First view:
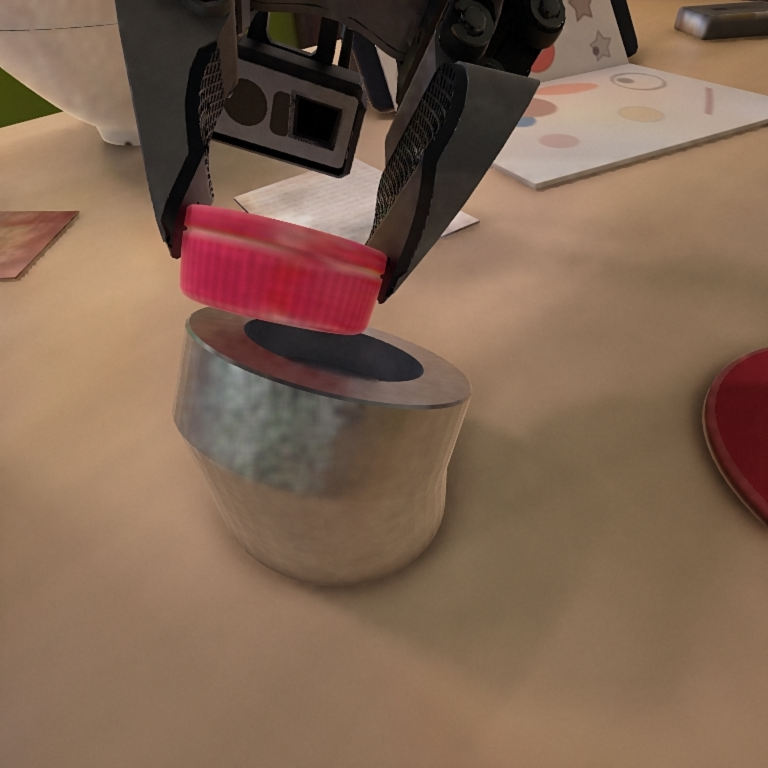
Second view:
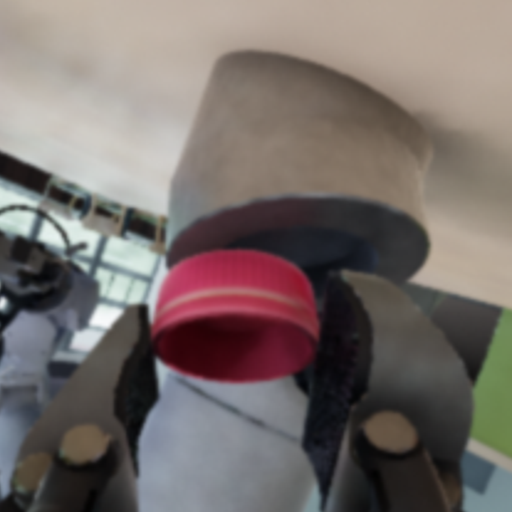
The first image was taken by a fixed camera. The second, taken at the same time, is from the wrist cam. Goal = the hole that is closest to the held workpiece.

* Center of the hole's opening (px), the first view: [336, 346]
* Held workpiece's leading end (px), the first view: [275, 315]
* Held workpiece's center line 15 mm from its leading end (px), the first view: [289, 245]
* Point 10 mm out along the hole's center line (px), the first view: [346, 304]
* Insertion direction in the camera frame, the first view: [-0.26, 0.92, 0.30]
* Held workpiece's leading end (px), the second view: [235, 291]
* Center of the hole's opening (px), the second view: [293, 268]
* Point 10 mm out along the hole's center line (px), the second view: [294, 304]
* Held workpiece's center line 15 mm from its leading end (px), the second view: [234, 342]
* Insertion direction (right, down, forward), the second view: [0.02, -0.94, 0.35]
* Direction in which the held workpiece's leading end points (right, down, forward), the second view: [0.04, -0.88, 0.48]
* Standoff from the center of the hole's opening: 5 mm
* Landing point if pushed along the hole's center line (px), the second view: [235, 274]
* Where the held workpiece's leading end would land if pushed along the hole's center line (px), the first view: [271, 336]

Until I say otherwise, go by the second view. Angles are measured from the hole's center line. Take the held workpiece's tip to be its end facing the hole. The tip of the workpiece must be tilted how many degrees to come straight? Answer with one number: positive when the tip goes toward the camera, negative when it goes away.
+8°

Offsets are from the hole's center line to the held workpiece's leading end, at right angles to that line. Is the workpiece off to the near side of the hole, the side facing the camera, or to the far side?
far

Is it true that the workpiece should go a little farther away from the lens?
No

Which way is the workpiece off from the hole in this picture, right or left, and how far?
Left, 15 mm

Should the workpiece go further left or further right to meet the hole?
right

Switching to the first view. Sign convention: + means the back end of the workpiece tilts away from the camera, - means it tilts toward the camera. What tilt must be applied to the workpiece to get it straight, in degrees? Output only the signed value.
-8
